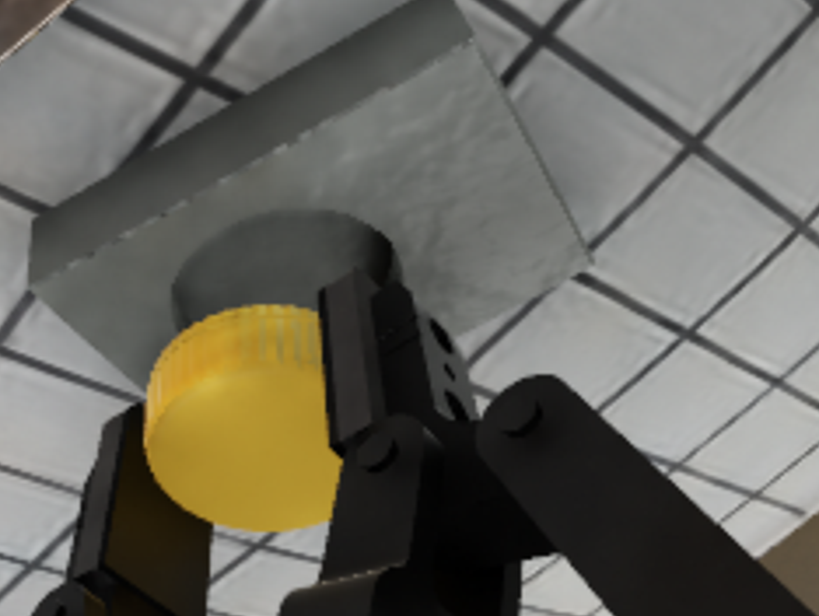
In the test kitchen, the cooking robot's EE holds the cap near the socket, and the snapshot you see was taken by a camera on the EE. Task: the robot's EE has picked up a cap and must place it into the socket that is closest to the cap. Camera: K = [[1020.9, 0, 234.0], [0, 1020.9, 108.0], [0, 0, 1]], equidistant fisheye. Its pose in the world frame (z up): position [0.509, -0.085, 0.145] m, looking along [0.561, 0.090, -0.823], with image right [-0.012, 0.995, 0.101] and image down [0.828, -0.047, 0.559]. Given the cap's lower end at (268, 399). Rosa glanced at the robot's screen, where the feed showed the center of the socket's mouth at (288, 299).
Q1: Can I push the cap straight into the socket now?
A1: No. Swing the cap's back end 6° to the right and 9° further from the camera, pivoting on its leading end. Shift the cap 6.3 mm to the right and 3.0 mm nearer to the camera. Then slide it straight in.

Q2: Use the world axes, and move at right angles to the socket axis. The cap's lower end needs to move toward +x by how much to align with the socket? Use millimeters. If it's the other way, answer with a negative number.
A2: -3.9

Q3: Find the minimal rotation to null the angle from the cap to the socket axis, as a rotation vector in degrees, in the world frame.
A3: [-7, 8, 0]

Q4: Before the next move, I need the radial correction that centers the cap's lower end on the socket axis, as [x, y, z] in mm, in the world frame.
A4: [-3.9, 5.7, 0.0]
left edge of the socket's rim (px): (171, 319)
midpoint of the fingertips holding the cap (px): (263, 402)
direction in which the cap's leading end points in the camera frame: [0.02, -0.44, 0.90]
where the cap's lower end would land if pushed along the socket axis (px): (255, 317)
